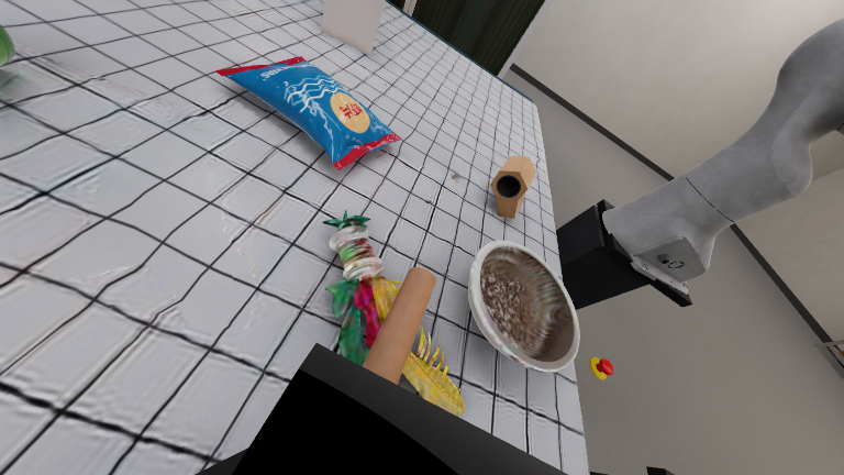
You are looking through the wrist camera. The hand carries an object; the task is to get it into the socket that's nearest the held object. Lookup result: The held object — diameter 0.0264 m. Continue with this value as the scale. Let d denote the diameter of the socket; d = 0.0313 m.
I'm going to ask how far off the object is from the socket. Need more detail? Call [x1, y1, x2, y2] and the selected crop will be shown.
[290, 100, 620, 430]
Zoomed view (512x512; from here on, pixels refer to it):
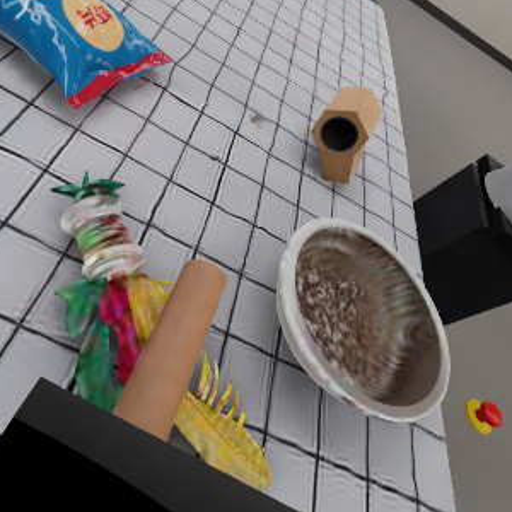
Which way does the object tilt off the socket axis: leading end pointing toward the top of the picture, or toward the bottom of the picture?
Up
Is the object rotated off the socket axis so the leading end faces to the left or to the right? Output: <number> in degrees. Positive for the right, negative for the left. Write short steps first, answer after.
Leading end at (205, 273)
50 mm back along its center line: (170, 354)
If it were straight, that would be at (154, 341)
The difference has a component of 15.8 px to the right
At about 1.94 px/mm, that's 15.8 / 1.94 = 8.1 mm
Its tail end leans asin(8.1 / 50) = 9° that way, so its leading end points to the left
Final answer: -9
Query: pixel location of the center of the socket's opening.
(338, 134)
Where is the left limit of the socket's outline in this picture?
(321, 130)
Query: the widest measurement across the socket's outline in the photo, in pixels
35
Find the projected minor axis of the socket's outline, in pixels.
31
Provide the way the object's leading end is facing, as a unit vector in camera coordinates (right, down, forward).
[0.34, -0.69, 0.63]
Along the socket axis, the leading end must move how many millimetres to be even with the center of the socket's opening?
Can't tell exactly at this size: about 191 to 231 mm. A closer look would help.
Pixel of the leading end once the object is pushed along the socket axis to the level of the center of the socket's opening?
(318, 124)
